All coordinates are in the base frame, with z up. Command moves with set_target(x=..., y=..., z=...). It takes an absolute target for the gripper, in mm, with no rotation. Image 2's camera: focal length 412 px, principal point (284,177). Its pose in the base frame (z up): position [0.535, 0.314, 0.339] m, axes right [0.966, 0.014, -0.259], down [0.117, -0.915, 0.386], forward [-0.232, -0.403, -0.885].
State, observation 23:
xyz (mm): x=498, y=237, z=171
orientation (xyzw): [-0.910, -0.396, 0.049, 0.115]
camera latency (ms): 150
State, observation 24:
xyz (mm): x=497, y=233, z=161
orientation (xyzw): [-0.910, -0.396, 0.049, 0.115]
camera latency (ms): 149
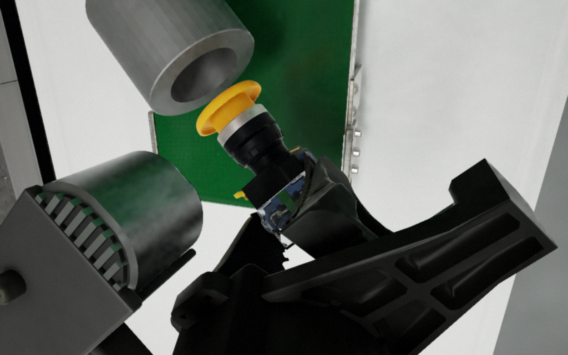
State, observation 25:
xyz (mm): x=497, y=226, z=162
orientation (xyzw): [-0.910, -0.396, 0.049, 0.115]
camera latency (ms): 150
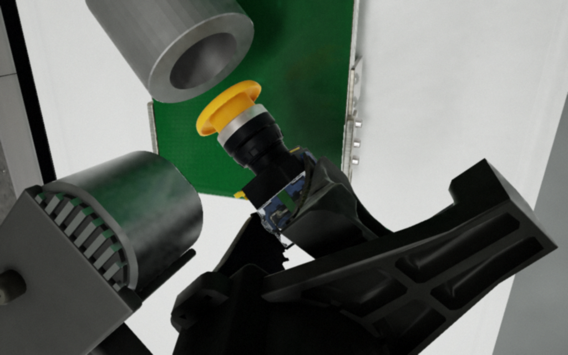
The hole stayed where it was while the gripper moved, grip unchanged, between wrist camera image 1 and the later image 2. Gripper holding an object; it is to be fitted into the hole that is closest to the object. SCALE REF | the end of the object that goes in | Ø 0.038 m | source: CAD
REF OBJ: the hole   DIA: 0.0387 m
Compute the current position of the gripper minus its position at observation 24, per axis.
x=0, y=-7, z=1
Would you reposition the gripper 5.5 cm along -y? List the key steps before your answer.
Now at x=497, y=226, z=162
Move by x=0, y=-55, z=0
x: 497 + 0 = 497
y: 226 - 55 = 171
z: 162 + 0 = 162
So: set_target(x=497, y=171, z=162)
